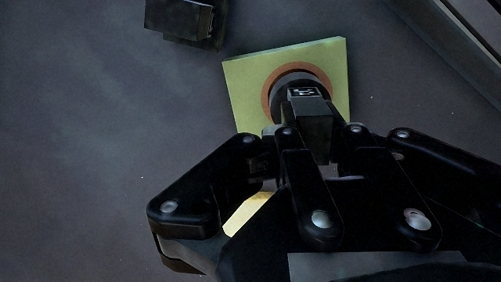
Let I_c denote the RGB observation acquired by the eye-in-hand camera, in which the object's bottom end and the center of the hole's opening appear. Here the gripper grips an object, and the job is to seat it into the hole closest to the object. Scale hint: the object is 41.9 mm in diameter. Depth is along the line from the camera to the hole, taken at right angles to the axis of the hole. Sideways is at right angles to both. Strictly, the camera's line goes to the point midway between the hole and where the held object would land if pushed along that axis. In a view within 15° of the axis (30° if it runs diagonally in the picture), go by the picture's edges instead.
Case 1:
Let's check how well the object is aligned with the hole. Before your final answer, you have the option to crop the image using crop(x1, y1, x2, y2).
crop(220, 10, 360, 150)
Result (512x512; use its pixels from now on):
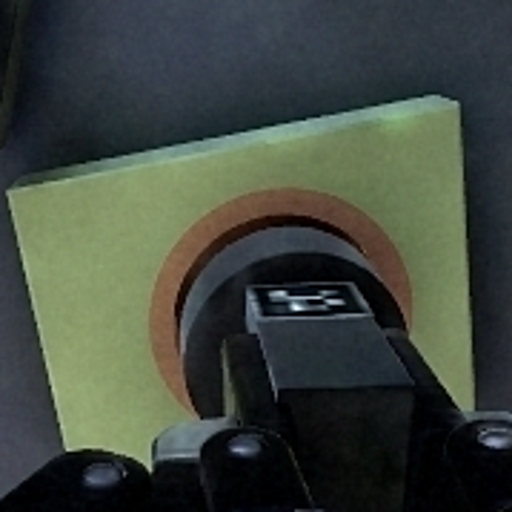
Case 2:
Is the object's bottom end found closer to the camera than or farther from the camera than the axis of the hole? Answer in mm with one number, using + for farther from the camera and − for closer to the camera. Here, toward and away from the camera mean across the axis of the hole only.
-0.3
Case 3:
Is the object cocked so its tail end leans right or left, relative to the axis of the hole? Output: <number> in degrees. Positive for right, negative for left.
+1
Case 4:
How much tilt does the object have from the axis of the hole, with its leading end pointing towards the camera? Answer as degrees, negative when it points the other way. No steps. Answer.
+3
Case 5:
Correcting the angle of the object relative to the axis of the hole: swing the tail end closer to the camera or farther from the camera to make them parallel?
Closer
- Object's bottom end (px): (283, 329)
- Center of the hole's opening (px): (279, 323)
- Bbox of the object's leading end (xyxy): [180, 225, 387, 424]
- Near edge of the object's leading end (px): (252, 232)
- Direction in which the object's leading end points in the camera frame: [0.03, -0.46, 0.89]
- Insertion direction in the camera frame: [0.06, -0.42, 0.91]
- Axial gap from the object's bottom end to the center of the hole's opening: 6.4 mm
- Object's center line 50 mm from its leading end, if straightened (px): (312, 419)
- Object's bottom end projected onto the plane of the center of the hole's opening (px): (280, 321)
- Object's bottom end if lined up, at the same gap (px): (282, 331)
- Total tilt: 4°
